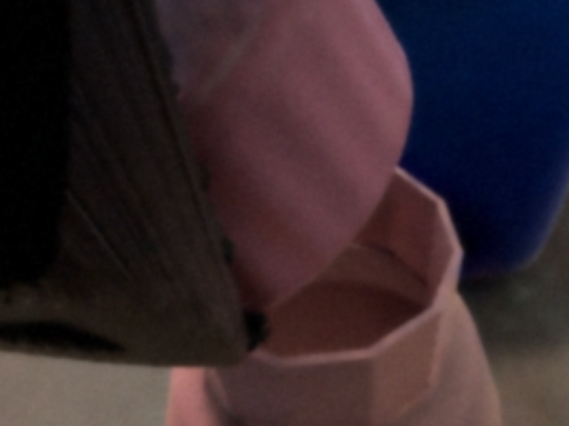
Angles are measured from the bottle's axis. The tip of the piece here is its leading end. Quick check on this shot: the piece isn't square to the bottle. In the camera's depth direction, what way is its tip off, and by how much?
Away from the camera, 7°
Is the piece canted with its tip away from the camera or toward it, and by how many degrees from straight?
Tip away from the camera, 7°
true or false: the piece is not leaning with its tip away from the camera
false
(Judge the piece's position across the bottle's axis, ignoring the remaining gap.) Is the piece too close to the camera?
No.
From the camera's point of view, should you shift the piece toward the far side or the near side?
The near side
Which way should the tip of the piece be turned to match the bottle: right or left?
Left
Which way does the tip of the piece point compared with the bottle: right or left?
Right
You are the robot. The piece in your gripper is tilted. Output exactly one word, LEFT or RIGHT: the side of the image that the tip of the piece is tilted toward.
RIGHT
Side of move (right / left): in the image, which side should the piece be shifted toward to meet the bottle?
Right
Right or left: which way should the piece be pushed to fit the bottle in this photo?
It should be pushed to the right.
